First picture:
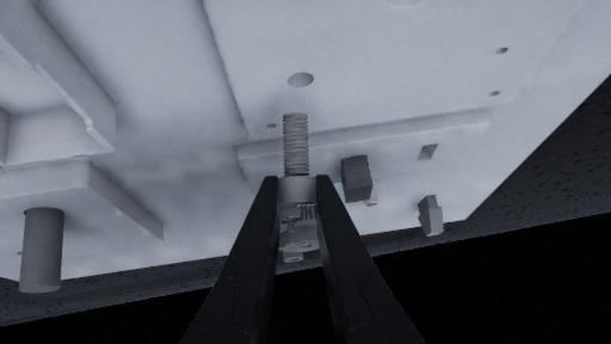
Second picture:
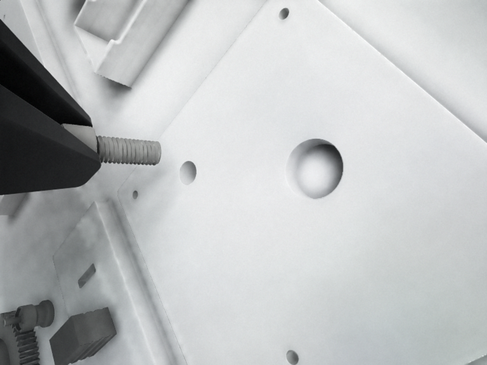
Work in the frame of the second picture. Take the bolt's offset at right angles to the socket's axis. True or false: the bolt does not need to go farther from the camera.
True

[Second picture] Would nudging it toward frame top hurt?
Yes

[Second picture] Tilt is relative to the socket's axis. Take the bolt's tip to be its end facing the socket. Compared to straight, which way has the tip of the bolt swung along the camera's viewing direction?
Toward the camera

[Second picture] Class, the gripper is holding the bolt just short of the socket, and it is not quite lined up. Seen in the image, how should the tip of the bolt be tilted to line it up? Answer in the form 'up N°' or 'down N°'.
down 7°

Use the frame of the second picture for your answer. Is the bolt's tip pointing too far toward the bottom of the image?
No
